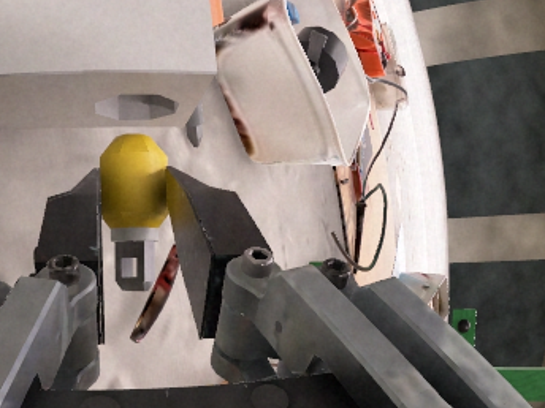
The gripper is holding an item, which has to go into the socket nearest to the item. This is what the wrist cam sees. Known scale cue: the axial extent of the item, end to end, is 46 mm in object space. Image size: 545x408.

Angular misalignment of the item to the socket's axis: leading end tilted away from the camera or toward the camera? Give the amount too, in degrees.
Away, 1 deg
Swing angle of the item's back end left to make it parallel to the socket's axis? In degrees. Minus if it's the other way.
0
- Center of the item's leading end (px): (132, 137)
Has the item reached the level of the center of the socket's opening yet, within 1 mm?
No
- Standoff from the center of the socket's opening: 9 mm
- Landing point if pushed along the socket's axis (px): (131, 109)
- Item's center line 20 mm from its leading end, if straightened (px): (133, 202)
